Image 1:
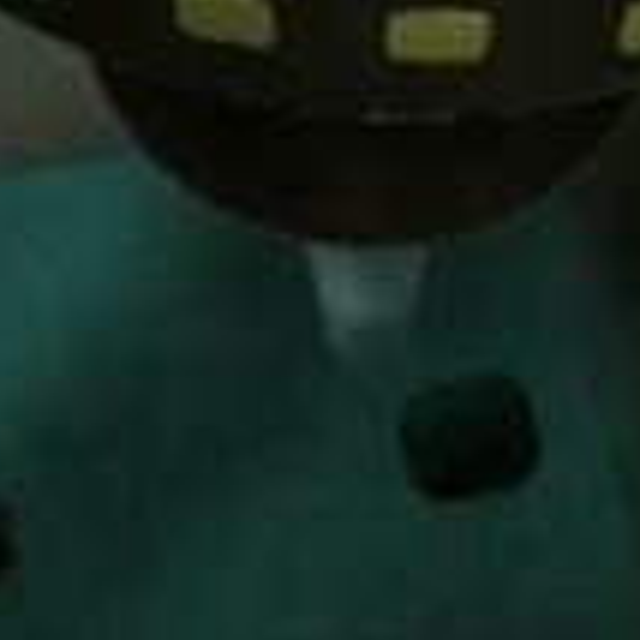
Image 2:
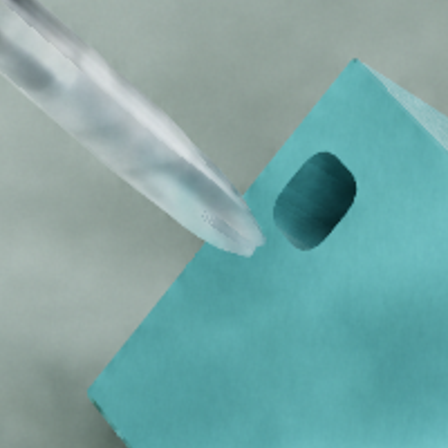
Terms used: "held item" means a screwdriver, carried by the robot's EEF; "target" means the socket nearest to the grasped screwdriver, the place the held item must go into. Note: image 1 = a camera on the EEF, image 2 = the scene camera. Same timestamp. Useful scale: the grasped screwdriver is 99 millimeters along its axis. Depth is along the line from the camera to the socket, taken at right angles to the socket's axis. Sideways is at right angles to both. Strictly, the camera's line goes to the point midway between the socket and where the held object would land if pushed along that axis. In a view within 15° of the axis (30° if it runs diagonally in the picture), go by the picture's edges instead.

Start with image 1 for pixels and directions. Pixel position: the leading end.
(364, 340)
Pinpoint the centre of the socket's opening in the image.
(468, 436)
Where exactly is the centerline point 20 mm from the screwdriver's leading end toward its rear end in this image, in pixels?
(366, 200)
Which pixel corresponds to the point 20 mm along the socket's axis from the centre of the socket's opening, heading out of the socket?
(412, 283)
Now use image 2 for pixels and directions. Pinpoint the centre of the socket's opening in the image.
(314, 200)
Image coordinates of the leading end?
(253, 242)
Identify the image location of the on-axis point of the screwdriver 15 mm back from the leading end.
(134, 137)
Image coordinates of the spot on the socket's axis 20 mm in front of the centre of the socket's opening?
(153, 103)
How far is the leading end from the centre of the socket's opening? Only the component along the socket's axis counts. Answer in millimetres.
6.1 mm
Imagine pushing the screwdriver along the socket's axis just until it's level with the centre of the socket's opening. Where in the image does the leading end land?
(302, 271)
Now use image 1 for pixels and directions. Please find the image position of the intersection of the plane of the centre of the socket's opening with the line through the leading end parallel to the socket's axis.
(383, 384)
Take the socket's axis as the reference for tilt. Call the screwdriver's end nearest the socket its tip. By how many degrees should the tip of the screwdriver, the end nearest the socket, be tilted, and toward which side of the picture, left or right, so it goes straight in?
8° to the right
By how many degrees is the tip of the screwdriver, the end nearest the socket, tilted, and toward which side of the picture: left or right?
8° to the left
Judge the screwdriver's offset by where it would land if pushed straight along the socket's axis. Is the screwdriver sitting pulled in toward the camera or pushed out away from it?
Pushed out away from the camera, 5.2 mm.
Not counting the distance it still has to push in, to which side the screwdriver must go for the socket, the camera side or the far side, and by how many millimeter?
To the camera side, 5.2 mm.
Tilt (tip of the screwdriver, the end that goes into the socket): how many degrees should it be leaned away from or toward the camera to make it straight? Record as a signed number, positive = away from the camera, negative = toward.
-9°
